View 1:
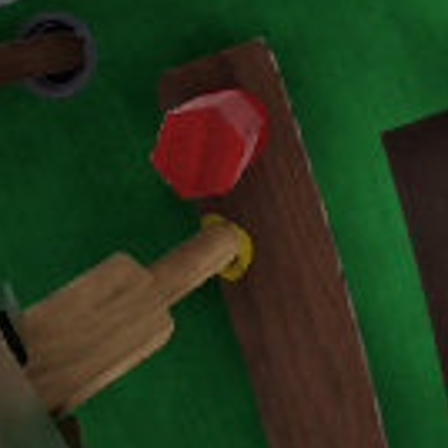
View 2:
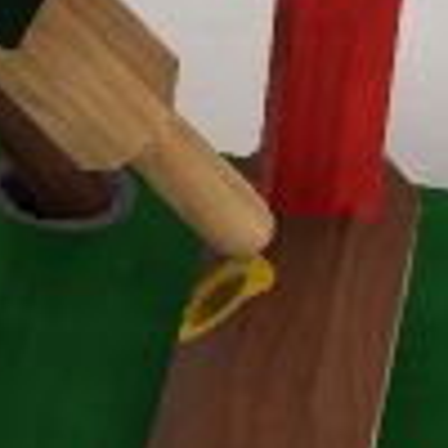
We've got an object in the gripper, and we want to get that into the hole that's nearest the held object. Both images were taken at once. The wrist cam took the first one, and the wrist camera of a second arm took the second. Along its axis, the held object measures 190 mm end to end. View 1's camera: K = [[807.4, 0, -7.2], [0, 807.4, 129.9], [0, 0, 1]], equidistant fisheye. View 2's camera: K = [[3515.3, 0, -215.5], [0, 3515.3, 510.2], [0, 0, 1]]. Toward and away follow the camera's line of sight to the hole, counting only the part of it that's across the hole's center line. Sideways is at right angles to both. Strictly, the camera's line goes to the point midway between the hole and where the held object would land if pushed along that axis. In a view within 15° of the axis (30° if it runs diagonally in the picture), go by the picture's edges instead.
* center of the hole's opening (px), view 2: [217, 296]
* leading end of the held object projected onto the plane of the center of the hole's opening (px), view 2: [266, 252]

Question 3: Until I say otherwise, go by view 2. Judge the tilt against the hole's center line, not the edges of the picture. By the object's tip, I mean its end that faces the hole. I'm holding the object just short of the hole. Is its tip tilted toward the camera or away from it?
Away from the camera.

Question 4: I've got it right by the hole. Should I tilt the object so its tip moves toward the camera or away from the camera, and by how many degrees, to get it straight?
Tip toward the camera, 8°
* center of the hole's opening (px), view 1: [222, 246]

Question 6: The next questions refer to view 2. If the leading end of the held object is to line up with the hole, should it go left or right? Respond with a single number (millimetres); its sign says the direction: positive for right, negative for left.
-7.5

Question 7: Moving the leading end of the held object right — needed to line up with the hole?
no
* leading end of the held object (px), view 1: [230, 235]
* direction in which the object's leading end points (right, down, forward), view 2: [0.68, 0.60, 0.42]
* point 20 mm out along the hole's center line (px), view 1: [138, 286]
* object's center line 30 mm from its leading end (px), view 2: [87, 70]
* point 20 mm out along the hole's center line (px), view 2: [102, 176]
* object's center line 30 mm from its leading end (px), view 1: [107, 320]
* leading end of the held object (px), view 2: [255, 240]
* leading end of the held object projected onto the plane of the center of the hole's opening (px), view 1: [238, 231]

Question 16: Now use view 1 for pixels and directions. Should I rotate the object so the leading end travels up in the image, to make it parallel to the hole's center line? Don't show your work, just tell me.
no

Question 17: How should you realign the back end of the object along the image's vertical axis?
Tilt it up
